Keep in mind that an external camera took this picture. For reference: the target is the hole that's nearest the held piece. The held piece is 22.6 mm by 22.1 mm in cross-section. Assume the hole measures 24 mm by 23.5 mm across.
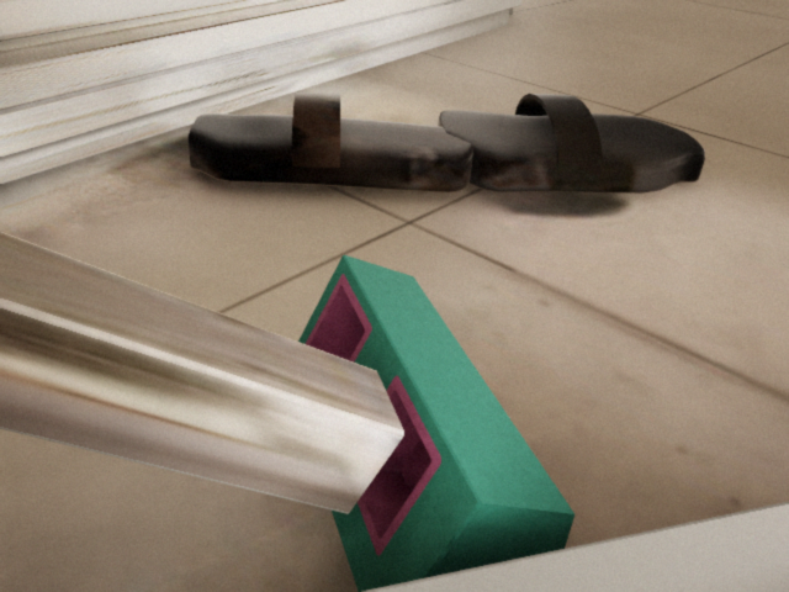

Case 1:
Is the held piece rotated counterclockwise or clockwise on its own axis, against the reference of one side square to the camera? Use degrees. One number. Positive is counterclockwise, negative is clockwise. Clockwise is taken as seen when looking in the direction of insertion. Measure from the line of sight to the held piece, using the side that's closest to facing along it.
-33
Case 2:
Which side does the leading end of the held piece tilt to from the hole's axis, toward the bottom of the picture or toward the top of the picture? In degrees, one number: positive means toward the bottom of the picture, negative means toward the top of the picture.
7
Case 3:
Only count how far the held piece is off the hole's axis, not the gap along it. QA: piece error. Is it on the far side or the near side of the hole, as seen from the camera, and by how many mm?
Near side, 5.5 mm
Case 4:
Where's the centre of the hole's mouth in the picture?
(387, 462)
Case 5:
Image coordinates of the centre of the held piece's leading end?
(362, 439)
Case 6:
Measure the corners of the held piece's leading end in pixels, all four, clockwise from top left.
(376, 369), (405, 433), (347, 516), (325, 444)
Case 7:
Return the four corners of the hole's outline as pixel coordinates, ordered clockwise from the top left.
(395, 388), (432, 460), (379, 540), (350, 463)
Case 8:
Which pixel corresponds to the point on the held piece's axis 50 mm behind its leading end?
(130, 368)
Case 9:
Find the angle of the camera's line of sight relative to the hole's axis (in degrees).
57 degrees
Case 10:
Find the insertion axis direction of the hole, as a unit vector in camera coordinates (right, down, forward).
[0.83, 0.24, 0.51]
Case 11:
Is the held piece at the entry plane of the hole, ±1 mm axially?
no
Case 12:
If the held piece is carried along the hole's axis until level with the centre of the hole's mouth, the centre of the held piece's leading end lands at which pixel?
(403, 446)
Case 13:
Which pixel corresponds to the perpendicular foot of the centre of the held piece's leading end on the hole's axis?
(346, 456)
